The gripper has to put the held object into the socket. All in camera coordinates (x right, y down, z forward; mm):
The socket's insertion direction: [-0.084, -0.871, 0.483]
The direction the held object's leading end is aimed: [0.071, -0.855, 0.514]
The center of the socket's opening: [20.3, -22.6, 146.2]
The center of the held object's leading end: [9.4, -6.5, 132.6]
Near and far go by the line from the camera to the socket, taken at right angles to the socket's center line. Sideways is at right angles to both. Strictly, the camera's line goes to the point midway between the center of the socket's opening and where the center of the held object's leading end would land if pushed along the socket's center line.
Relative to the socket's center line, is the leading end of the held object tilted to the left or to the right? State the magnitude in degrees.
8.4° right
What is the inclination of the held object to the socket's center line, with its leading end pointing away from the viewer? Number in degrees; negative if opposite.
+3.7
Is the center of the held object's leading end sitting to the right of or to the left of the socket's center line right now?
Left
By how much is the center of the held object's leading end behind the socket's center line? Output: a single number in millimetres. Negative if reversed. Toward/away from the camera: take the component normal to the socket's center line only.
-6
